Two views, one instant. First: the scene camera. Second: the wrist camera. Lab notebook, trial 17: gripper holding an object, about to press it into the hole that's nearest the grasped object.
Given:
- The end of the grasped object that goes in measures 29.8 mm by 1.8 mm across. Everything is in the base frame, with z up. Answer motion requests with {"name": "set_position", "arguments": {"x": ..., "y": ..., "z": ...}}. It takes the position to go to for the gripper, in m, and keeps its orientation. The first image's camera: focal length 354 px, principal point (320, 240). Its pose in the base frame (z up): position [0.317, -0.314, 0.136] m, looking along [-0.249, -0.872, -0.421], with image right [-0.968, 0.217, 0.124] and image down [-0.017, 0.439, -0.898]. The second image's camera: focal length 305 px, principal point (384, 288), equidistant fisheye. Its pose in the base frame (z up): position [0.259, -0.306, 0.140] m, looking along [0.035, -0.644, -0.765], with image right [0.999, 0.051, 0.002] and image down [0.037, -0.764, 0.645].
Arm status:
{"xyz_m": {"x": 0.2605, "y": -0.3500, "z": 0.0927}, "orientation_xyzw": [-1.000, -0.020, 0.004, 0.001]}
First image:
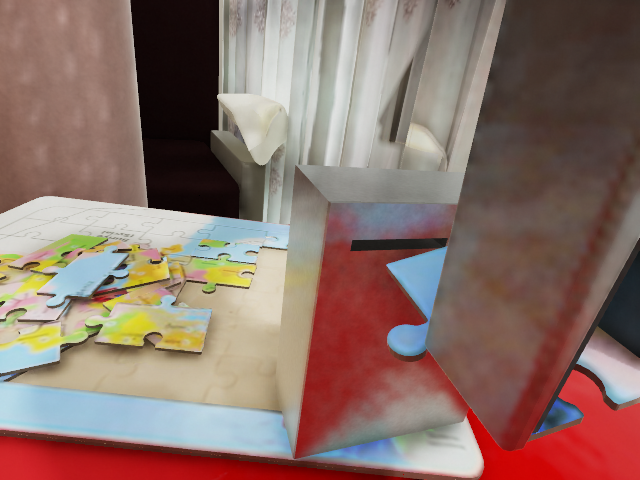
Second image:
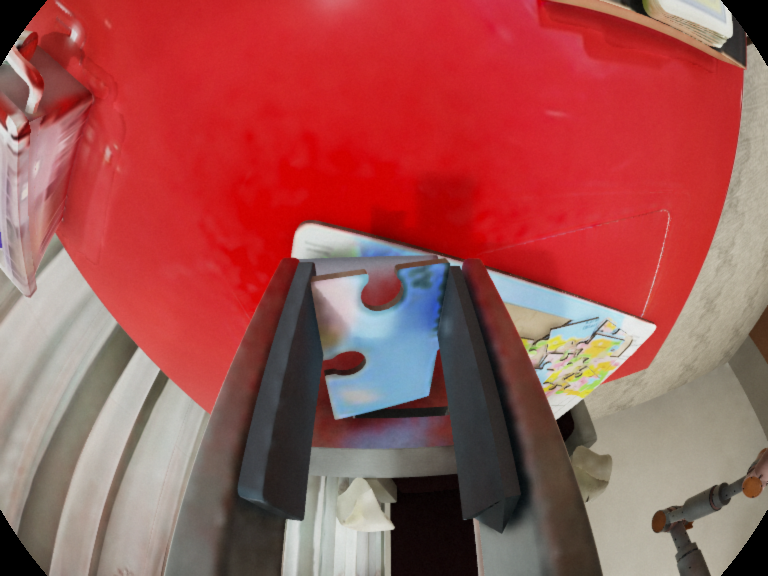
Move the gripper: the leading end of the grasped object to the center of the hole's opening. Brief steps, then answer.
Now at {"x": 0.2605, "y": -0.3500, "z": 0.0927}
Move by {"x": 0.0067, "y": -0.0069, "z": -0.0016}
x: 0.2605 + 0.0067 = 0.2672
y: -0.3500 - 0.0069 = -0.3569
z: 0.0927 - 0.0016 = 0.0911
Final answer: {"name": "set_position", "arguments": {"x": 0.2672, "y": -0.3569, "z": 0.0911}}
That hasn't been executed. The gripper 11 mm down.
{"name": "set_position", "arguments": {"x": 0.2605, "y": -0.3500, "z": 0.0817}}
